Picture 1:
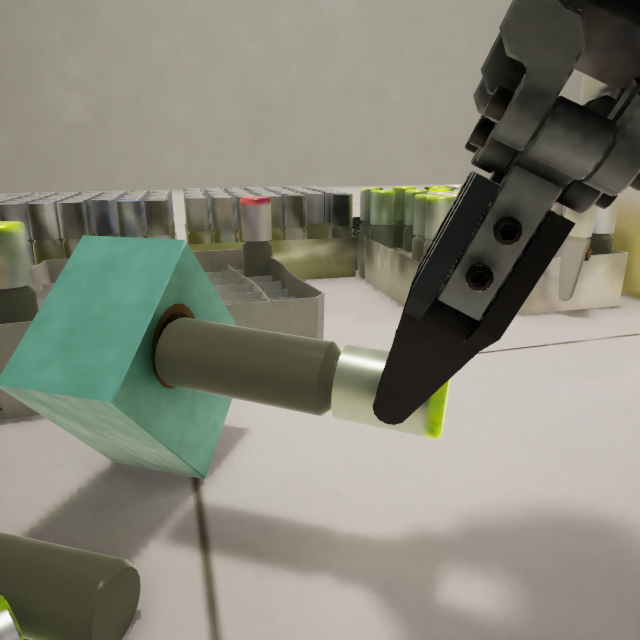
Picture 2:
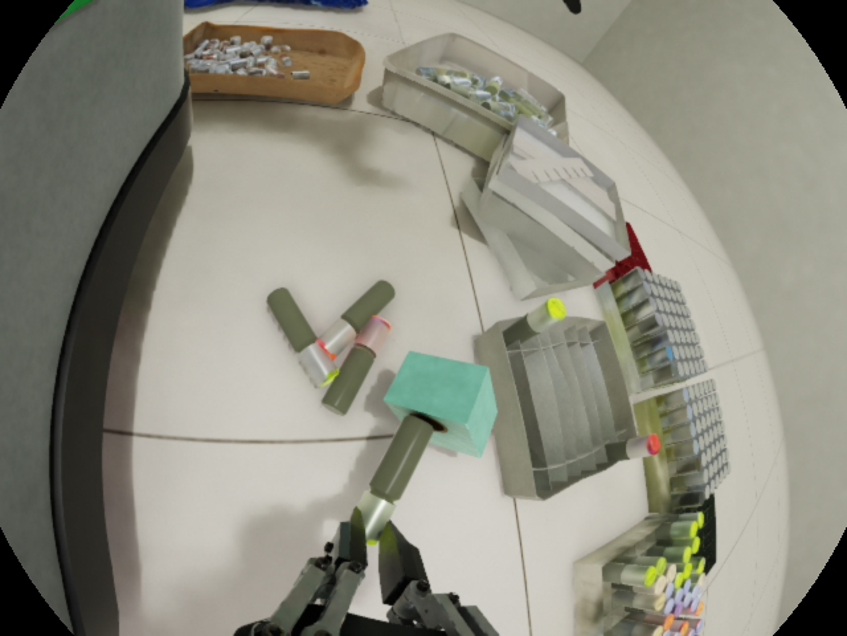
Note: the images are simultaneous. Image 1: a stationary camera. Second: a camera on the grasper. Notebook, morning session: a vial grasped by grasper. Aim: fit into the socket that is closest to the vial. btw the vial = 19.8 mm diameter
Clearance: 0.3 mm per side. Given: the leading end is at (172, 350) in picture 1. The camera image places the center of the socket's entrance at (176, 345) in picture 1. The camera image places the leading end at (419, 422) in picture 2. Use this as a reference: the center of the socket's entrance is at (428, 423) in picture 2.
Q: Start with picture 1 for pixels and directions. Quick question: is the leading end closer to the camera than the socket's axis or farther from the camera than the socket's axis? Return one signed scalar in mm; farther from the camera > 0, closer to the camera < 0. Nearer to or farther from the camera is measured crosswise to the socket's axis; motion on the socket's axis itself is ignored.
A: -5
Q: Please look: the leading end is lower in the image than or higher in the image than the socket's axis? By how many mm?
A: lower, 1 mm
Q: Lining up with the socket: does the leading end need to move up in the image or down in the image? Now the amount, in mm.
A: up, 1 mm
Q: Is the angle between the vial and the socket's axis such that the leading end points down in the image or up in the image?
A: up
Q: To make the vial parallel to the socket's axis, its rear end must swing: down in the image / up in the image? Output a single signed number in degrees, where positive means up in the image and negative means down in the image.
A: 3.5
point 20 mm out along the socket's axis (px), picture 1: (237, 352)
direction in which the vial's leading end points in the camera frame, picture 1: [-0.95, -0.14, 0.28]
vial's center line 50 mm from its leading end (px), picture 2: (381, 496)
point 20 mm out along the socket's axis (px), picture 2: (414, 452)
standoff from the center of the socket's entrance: 2 mm
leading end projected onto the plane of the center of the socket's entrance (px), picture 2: (421, 418)
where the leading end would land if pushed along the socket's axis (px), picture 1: (166, 349)
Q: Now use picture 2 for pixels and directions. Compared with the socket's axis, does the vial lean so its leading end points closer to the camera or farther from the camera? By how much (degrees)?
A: closer, 3.3°
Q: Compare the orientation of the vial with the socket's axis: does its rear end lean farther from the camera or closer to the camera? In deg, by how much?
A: farther, 3.3°
